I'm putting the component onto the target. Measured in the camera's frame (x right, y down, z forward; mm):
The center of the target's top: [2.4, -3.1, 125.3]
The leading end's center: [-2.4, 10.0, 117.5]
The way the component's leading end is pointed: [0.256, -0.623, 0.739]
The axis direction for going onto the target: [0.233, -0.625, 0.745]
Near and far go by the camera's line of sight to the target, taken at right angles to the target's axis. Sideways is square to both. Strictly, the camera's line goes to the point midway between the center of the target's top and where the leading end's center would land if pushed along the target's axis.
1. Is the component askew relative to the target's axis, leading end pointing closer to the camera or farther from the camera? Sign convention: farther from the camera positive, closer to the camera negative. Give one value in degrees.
0
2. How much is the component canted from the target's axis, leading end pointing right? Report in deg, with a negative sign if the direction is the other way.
1
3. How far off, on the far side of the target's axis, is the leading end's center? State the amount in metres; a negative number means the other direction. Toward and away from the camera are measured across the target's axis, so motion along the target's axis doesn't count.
0.0051
